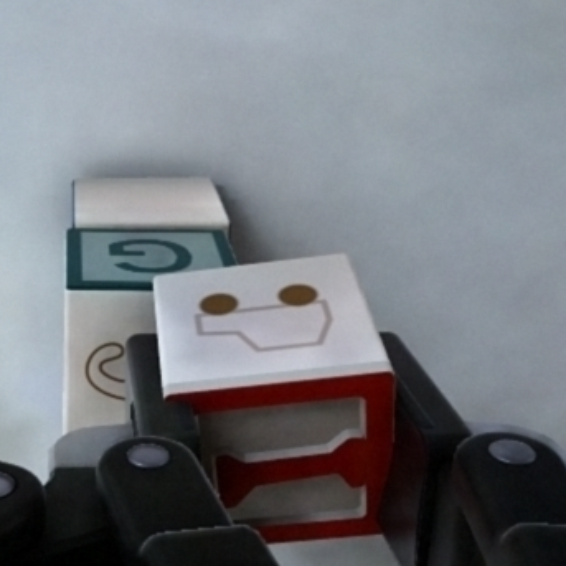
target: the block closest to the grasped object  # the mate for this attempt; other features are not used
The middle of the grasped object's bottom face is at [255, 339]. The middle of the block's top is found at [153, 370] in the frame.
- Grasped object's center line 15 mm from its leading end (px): [267, 398]
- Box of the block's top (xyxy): [62, 286, 250, 450]
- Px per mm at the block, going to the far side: 5.3
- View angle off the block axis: 27.2°
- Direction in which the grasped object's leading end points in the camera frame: [0.05, -0.55, 0.83]
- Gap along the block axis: 3.6 mm
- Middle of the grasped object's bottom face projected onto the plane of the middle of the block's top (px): [251, 330]
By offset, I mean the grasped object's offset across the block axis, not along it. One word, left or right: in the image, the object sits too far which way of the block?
right
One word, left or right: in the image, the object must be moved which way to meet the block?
left
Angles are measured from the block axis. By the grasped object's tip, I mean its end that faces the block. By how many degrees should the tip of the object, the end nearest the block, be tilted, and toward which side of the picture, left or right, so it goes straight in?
3.7° to the left
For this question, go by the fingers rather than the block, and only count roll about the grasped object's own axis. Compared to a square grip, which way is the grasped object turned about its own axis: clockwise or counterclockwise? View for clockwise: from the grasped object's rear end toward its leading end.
Counterclockwise
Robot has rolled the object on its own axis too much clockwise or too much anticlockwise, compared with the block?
anticlockwise
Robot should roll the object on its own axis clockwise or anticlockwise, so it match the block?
clockwise
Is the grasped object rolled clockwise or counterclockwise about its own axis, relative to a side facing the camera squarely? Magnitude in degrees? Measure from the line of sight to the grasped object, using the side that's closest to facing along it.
Clockwise, 6.3°
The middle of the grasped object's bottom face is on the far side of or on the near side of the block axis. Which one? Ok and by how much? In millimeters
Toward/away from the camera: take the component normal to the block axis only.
Near side, 3.0 mm
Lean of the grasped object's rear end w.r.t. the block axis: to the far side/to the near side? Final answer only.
Far side
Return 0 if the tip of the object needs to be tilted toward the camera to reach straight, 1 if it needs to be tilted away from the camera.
1
